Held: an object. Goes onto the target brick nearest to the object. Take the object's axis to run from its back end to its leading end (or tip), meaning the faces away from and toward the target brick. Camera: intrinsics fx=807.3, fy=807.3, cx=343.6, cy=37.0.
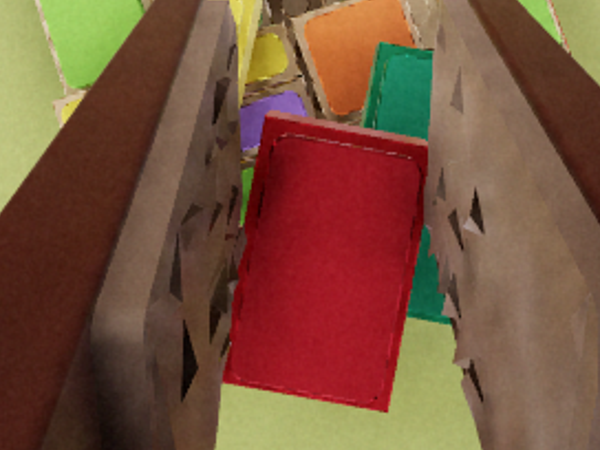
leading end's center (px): (324, 240)
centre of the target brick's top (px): (421, 183)
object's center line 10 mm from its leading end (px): (326, 265)
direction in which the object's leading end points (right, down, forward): [-0.04, 0.03, 1.00]
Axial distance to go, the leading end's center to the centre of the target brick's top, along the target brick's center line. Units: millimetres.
Unclear when looking along the axis: roughly 10 to 21 mm. A look from the side would settle it.
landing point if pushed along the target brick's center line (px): (324, 221)
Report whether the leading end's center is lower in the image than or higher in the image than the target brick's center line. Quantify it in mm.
lower, 4.4 mm
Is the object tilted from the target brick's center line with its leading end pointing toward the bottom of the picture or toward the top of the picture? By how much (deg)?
up, 3 degrees
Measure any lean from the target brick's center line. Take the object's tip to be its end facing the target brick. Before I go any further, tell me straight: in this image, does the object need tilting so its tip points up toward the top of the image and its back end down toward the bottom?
No
